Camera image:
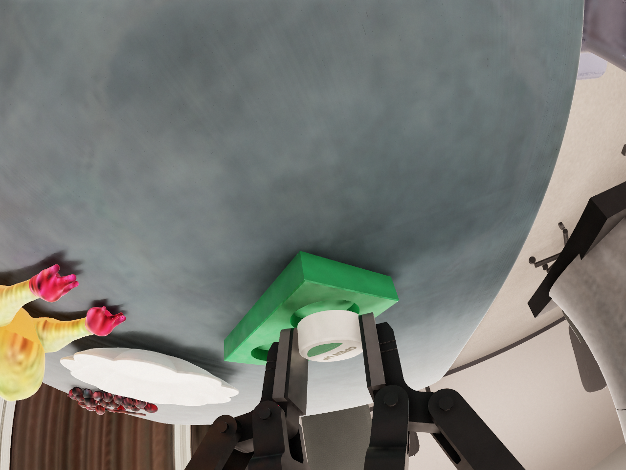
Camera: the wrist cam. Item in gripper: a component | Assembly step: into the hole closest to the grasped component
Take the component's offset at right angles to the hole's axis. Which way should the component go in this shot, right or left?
It should go left.
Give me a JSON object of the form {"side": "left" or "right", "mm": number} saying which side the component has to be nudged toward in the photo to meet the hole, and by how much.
{"side": "left", "mm": 2}
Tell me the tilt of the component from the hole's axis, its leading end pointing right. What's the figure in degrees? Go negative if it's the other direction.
5
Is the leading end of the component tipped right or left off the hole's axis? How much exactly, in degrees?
Right, 5 degrees
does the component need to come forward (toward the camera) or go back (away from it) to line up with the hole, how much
back, 9 mm
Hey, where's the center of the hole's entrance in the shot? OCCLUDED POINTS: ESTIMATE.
x=325, y=317
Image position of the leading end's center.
x=330, y=325
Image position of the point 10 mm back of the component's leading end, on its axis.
x=332, y=344
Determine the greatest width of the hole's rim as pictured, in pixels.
71 px
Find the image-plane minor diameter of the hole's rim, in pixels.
30 px
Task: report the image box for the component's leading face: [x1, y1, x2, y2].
[297, 309, 362, 337]
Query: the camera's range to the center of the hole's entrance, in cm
15.3 cm
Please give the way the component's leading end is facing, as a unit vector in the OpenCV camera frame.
[-0.06, -0.73, 0.68]
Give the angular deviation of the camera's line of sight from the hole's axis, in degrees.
64 degrees
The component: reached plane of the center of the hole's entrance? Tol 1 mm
No
